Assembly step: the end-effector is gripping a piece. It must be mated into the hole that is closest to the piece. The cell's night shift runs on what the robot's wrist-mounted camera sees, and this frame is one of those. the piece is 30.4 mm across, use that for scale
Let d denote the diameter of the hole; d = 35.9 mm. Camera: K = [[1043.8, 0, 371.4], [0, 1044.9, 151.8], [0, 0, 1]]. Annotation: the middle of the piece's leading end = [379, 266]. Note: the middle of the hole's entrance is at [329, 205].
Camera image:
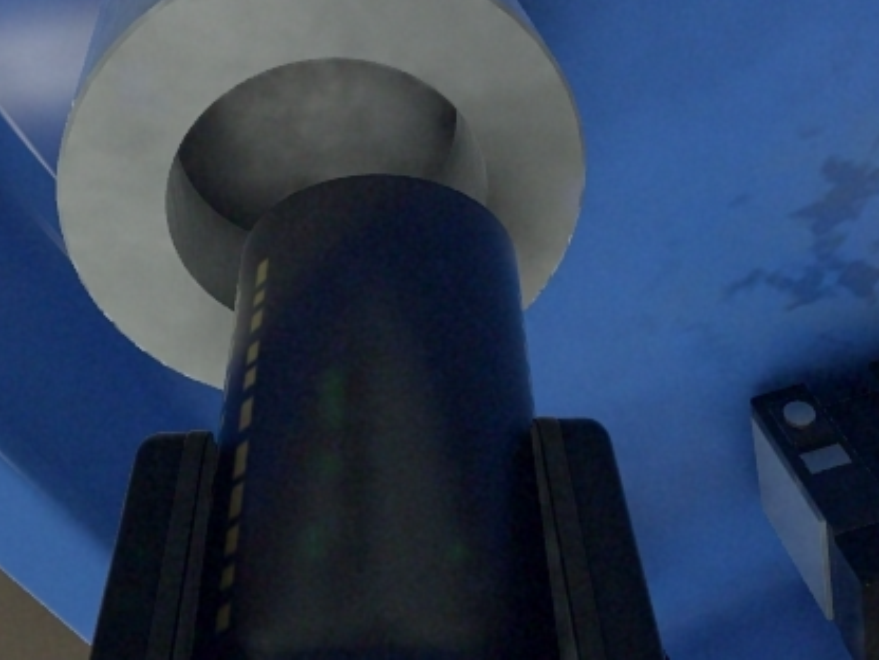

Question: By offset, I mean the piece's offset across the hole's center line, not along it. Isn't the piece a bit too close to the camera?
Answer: No
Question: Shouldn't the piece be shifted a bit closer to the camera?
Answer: Yes
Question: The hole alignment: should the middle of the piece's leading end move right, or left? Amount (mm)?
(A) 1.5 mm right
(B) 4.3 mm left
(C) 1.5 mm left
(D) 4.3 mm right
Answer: B
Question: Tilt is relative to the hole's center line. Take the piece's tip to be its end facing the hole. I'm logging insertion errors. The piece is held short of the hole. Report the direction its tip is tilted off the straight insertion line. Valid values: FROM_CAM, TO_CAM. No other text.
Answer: TO_CAM
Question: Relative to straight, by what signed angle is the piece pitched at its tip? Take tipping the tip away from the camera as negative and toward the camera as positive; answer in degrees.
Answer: +12°
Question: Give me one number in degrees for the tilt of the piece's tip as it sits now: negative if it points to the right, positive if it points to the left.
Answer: -9°
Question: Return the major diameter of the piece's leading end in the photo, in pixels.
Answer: 274 px
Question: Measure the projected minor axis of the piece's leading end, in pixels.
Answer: 181 px
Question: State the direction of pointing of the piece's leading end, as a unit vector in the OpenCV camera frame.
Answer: [0.01, -0.68, 0.73]
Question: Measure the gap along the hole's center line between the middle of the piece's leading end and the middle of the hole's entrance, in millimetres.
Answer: 4.3 mm
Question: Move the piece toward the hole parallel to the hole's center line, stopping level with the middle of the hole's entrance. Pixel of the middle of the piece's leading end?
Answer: [374, 244]
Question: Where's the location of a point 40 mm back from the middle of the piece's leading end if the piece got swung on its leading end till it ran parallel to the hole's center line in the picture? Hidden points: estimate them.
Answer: [441, 565]
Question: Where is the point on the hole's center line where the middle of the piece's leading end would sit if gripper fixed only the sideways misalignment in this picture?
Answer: [332, 226]
